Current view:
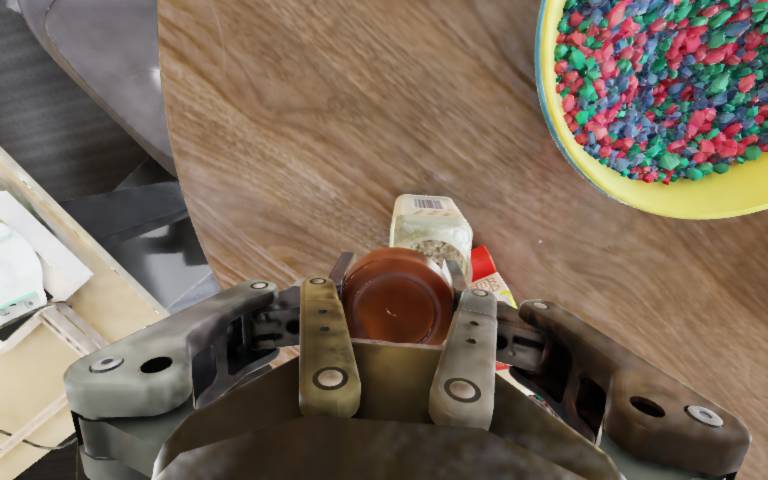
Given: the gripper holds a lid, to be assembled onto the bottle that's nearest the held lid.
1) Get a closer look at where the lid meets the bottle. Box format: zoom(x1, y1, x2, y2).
zoom(300, 210, 530, 440)
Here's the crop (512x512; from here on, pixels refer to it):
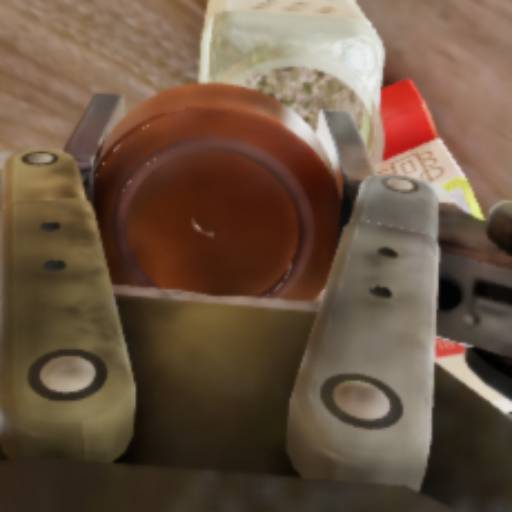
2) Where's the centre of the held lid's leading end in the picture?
(213, 198)
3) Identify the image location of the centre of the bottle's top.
(292, 144)
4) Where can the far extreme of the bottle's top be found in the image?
(295, 226)
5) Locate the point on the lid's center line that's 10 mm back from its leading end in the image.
(212, 224)
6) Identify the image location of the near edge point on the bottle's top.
(289, 56)
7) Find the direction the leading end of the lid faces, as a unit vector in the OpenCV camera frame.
[0.05, -0.29, 0.95]
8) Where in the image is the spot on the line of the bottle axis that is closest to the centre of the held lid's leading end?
(301, 195)
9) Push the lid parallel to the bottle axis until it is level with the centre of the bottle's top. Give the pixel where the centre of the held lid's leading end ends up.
(217, 147)
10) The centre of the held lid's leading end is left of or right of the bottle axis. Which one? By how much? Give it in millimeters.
left, 15.9 mm
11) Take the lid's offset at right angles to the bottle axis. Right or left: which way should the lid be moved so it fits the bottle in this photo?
right
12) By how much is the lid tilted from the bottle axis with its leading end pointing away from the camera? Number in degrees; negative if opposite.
-0.7
